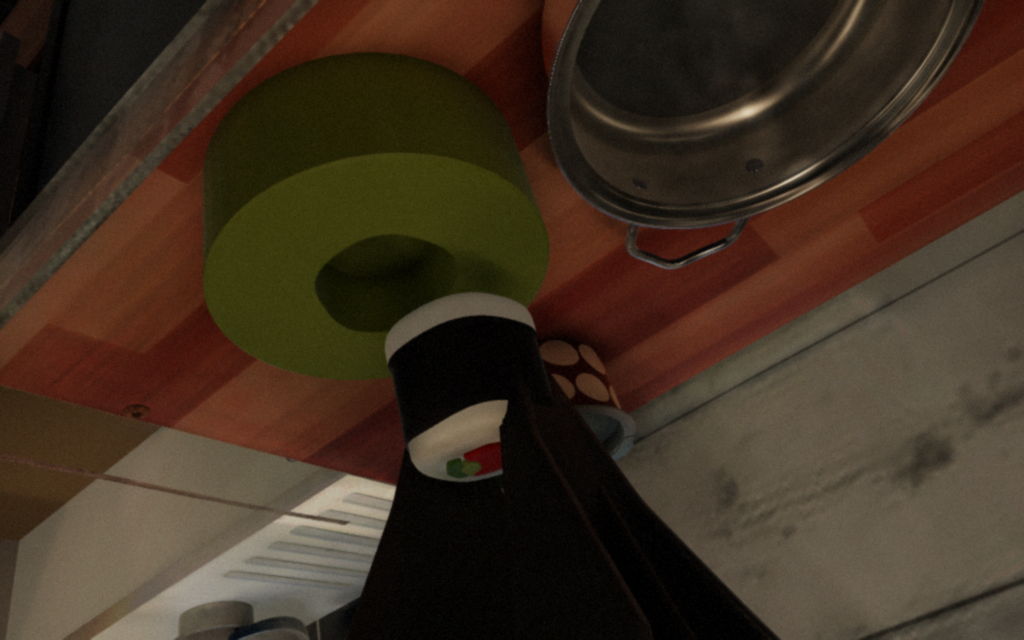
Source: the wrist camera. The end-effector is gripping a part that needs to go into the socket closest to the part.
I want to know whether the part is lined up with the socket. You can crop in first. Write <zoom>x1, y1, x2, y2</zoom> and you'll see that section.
<zoom>260, 90, 690, 520</zoom>
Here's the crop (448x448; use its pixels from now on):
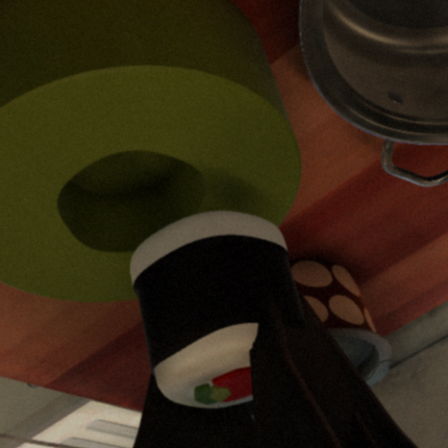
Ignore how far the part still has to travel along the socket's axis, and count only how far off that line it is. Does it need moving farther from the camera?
Yes.
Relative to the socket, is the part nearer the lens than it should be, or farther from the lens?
Nearer
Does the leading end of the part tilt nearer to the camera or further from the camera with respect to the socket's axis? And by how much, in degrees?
Nearer, 5 degrees
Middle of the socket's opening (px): x=131, y=205
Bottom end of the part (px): x=202, y=252
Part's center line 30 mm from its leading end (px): x=233, y=379
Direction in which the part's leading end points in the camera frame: [-0.24, -0.84, 0.49]
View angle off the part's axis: 60 degrees
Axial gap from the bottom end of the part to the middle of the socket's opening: 20.0 mm
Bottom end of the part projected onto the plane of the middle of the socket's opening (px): x=186, y=183
